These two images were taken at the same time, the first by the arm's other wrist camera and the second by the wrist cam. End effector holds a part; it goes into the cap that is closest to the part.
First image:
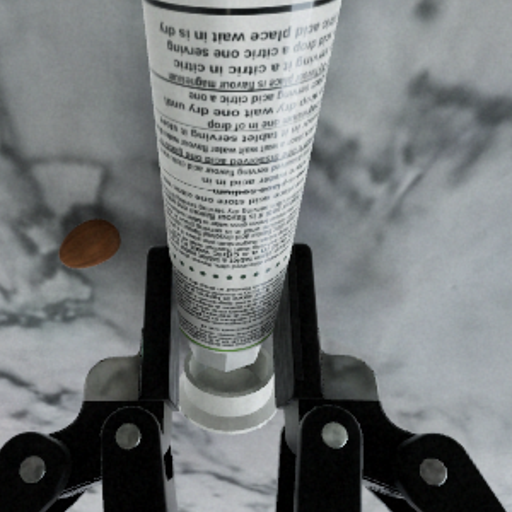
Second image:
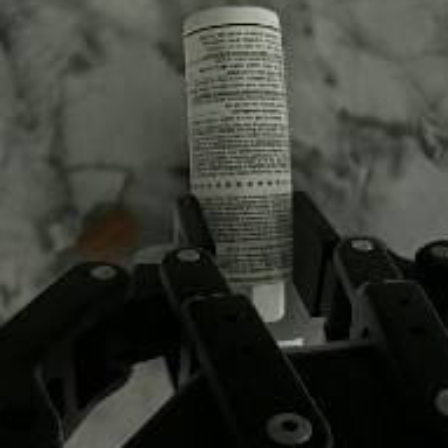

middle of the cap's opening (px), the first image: (228, 364)
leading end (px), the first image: (225, 340)
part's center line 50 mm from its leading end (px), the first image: (231, 192)
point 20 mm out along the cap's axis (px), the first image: (230, 312)
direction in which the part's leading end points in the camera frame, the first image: [0.03, 0.63, 0.78]
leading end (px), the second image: (244, 316)
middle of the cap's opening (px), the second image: (251, 342)
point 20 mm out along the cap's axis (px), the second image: (247, 274)
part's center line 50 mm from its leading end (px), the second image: (239, 145)
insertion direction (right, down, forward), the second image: [0.03, 0.95, -0.32]
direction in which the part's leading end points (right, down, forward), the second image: [0.03, 0.99, -0.09]
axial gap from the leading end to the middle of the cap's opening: 7.7 mm
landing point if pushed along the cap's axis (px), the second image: (246, 342)
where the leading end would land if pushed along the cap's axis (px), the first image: (224, 358)
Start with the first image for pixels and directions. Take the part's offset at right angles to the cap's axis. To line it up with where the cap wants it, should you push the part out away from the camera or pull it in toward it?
Pull in
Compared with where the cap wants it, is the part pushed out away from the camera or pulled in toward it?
Pushed out
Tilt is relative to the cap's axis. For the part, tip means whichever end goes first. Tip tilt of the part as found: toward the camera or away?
As found, the tip is tilted 13° away from the camera.
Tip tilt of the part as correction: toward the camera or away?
As correction, the tip should be tilted 13° toward the camera.
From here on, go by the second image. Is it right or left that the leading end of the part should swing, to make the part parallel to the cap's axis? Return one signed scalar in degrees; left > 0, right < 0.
-3
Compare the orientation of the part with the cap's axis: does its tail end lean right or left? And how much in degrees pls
right, 3°
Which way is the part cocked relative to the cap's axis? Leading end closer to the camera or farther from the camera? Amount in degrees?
farther, 13°
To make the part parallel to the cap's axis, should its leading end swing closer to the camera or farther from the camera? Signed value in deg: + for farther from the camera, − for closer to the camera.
-13
